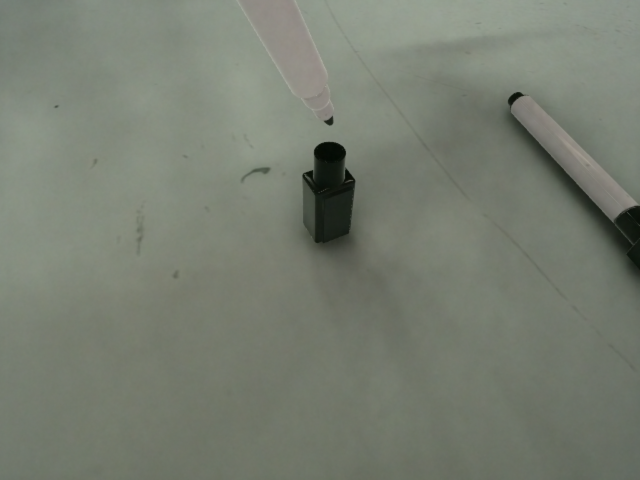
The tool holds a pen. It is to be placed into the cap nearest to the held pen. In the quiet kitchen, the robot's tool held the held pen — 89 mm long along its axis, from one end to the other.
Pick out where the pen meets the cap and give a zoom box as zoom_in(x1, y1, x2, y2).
zoom_in(250, 30, 420, 200)
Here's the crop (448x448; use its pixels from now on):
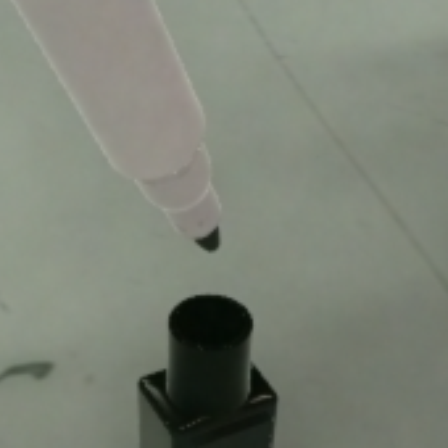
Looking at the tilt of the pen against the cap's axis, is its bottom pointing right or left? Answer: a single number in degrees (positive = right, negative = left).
17
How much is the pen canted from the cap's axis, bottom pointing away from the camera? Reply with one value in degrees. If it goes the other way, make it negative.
21
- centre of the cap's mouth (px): (210, 321)
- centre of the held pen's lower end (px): (212, 245)
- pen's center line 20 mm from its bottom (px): (148, 122)
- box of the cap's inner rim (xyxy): [176, 298, 245, 344]
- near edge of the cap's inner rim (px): (209, 345)
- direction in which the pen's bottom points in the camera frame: [0.29, 0.28, 0.91]
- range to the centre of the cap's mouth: 12.7 cm
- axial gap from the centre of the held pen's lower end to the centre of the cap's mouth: 9.9 mm
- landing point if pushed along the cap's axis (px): (208, 321)
